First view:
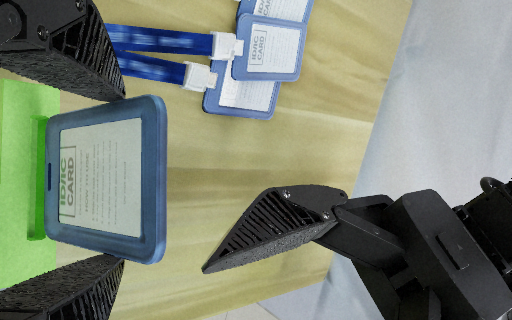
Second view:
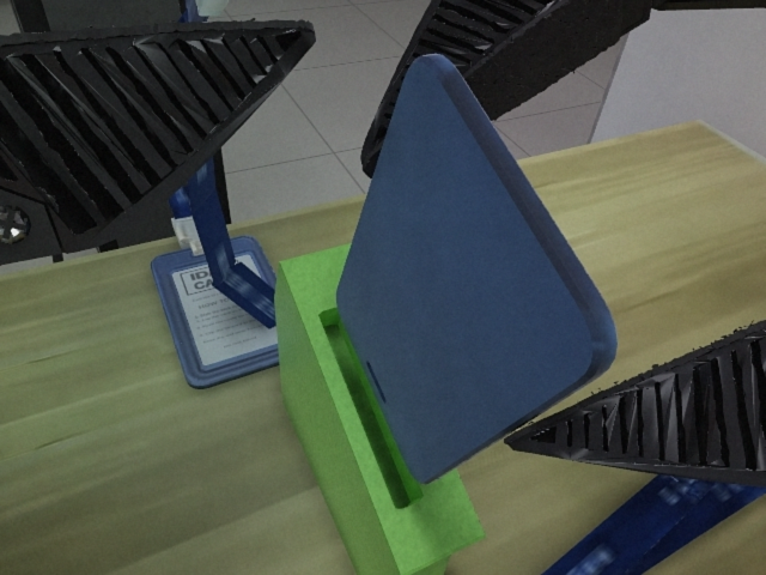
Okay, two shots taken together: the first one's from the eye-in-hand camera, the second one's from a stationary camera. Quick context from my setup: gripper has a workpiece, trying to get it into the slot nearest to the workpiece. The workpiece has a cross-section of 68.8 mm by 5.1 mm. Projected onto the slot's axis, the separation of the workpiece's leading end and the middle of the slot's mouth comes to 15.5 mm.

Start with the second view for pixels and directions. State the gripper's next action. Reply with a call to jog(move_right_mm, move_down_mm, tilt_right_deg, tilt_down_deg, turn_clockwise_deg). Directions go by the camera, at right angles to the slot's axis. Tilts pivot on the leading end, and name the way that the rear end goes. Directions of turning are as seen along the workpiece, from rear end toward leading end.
jog(-0.2, 0.2, 0, 1, 1)
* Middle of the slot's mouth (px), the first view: (38, 177)
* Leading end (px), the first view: (48, 177)
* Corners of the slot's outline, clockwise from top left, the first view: (30, 114), (48, 116), (45, 239), (26, 241)
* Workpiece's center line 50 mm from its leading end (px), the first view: (90, 177)
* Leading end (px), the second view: (378, 387)
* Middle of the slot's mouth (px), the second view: (368, 400)
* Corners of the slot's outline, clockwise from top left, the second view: (317, 312), (343, 304), (425, 498), (396, 511)
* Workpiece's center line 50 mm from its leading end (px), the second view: (418, 324)
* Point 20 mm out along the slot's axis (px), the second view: (380, 383)
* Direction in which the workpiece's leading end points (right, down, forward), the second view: [-0.21, 0.47, 0.86]
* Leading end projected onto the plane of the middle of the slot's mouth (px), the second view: (368, 400)
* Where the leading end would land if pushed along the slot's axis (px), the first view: (37, 177)
